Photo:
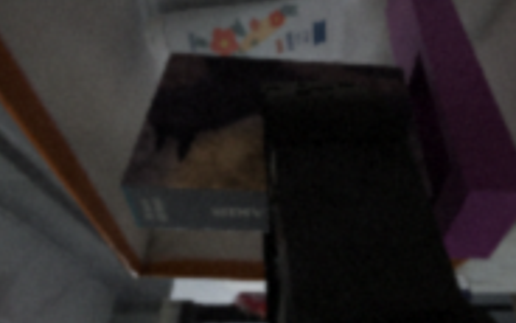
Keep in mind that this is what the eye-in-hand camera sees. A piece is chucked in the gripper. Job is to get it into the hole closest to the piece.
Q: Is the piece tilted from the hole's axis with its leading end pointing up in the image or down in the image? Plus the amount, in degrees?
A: 1° up
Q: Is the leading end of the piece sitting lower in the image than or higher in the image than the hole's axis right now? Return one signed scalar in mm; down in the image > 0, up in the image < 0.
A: 7.1
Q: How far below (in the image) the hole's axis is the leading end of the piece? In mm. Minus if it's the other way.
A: 7.1
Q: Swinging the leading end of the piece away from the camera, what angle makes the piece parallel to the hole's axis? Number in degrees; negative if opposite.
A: -1
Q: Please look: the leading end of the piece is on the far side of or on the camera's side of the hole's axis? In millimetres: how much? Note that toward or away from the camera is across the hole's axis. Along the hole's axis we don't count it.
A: Hard to tell from this view: somewhere between 14.0 mm to the camera's side and 0.0 mm. A closer look or another angle would help.
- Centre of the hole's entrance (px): [424, 123]
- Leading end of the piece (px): [408, 143]
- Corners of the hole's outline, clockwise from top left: [418, 48], [451, 168], [430, 213], [405, 93]
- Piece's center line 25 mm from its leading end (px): [338, 140]
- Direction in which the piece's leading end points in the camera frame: [0.99, 0.06, 0.10]
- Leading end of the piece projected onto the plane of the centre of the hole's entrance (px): [426, 144]
